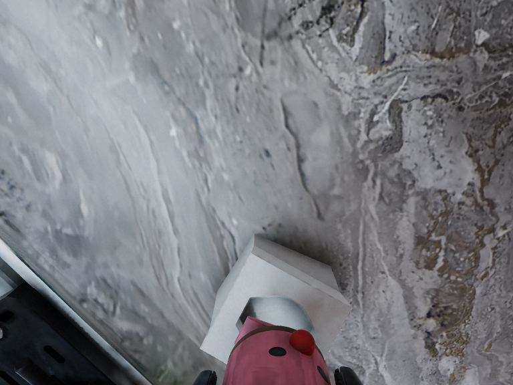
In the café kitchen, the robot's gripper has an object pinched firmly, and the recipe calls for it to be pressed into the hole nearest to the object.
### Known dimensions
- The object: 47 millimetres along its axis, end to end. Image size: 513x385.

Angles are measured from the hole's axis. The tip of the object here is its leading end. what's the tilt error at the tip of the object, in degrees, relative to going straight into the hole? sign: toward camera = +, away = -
+7.8°
